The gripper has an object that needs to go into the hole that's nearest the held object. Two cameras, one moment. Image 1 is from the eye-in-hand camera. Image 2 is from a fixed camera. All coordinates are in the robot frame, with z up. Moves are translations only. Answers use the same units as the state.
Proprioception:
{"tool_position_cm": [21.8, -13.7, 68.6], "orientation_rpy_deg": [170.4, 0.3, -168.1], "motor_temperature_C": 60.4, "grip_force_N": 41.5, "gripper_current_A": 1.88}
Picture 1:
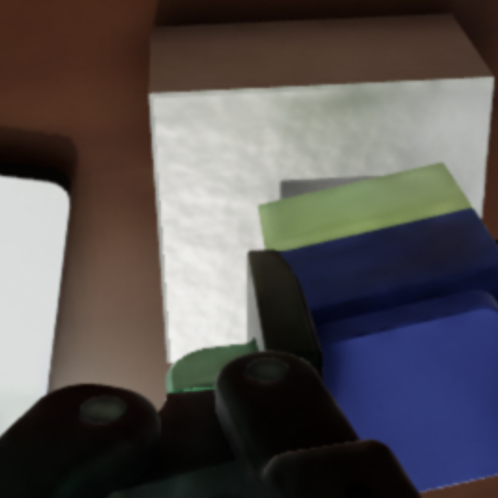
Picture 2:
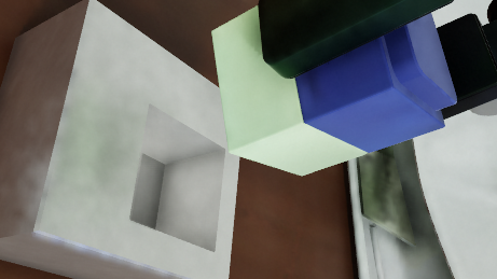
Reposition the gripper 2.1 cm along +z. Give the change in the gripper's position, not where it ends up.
[0.0, 0.0, 2.1]
